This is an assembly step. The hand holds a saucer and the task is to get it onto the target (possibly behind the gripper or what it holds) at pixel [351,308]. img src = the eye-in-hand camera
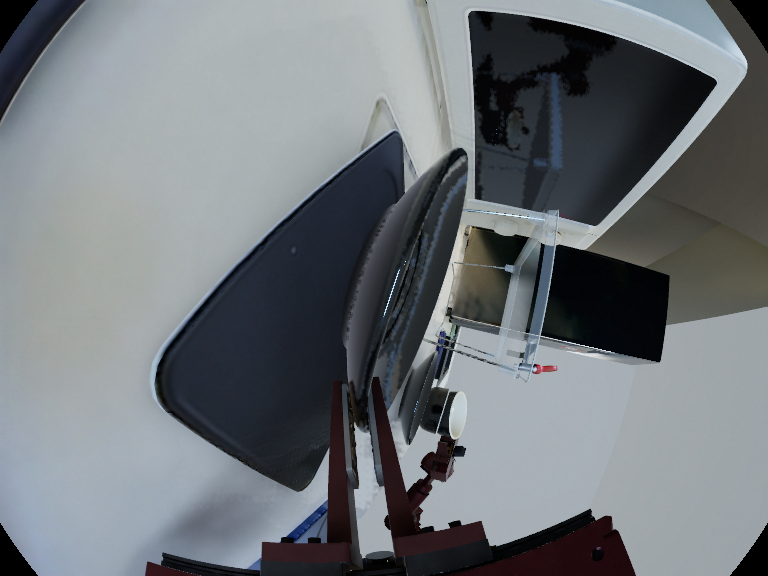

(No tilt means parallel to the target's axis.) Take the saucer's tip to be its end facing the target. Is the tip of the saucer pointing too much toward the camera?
Yes

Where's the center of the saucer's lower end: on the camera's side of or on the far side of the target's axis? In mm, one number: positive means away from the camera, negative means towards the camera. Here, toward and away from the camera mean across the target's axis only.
1.6

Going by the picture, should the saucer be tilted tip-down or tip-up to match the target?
tip-down

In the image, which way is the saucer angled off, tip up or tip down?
Tip up

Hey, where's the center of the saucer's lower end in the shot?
(379, 278)

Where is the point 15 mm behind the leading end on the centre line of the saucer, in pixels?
(404, 287)

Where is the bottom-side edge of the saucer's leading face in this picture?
(353, 351)

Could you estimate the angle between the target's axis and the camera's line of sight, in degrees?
68

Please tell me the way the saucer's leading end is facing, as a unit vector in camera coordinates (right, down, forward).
[-0.91, -0.32, 0.25]

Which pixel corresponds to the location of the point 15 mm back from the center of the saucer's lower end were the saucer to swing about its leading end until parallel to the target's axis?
(405, 284)

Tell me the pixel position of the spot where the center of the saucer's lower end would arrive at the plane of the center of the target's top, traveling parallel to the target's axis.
(360, 274)
